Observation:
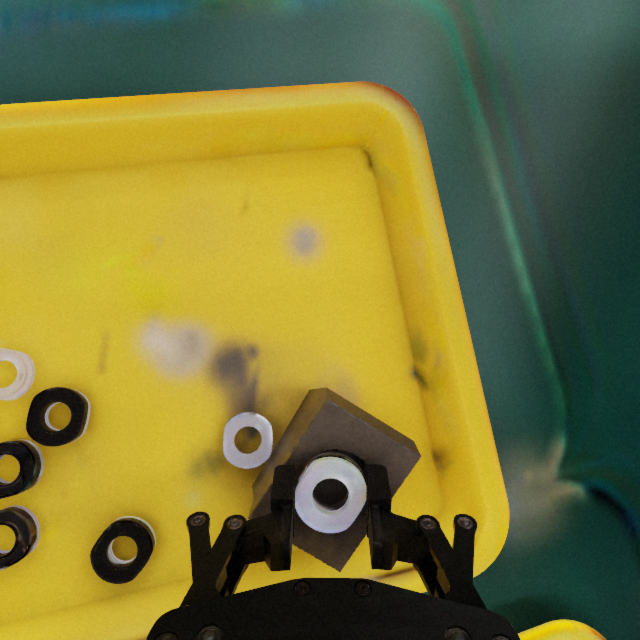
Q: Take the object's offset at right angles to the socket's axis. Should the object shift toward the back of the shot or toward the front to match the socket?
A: Toward the back
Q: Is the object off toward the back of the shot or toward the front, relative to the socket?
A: Toward the front
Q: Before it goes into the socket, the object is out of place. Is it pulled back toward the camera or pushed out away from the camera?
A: Pulled back
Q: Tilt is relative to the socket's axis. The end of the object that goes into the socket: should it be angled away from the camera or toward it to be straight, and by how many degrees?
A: Toward the camera, 7°
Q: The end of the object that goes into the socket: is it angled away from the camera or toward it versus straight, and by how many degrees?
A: Away from the camera, 7°
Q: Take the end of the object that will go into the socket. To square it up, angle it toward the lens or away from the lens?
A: Toward the lens
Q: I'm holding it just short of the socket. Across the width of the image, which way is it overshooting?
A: To the left.
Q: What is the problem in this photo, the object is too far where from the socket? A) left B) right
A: A
